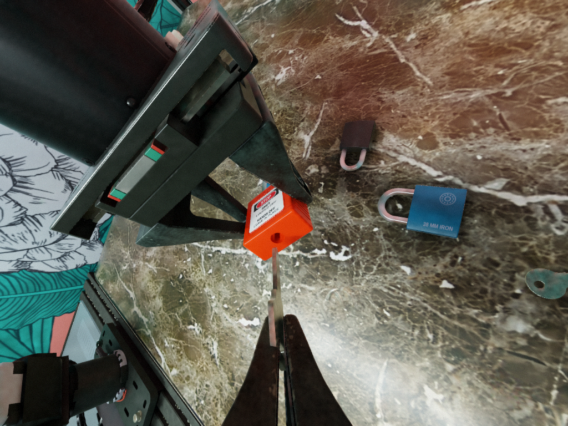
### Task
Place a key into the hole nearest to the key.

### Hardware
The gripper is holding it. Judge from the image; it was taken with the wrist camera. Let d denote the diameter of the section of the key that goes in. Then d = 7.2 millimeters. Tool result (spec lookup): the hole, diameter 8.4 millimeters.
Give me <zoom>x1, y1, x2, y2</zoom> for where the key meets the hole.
<zoom>220, 210, 320, 310</zoom>
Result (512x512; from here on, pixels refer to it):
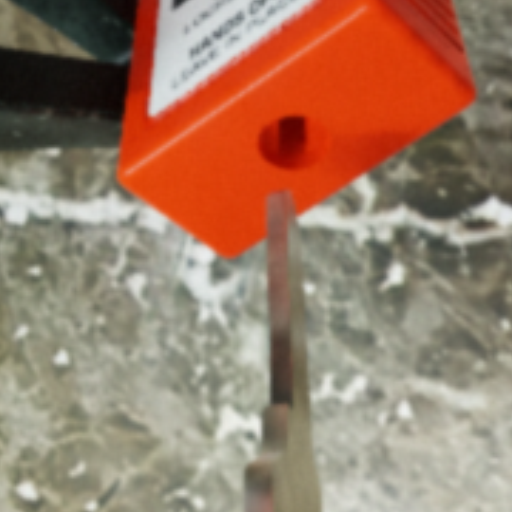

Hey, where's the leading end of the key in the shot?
(283, 198)

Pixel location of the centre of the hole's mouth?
(294, 143)

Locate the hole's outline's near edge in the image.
(293, 114)

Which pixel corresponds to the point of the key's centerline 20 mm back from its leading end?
(288, 352)

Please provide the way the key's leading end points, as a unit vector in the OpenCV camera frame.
[-0.06, -0.59, 0.81]

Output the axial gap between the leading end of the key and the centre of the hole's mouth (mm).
8.7

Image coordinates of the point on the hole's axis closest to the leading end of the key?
(298, 197)

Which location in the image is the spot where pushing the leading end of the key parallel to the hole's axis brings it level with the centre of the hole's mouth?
(280, 143)

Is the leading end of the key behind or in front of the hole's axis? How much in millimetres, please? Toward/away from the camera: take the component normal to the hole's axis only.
0.1 mm in front

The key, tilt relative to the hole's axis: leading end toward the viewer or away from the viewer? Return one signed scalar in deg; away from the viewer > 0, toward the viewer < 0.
0

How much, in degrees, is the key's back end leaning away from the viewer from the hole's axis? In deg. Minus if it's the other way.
0

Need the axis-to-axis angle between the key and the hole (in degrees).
0
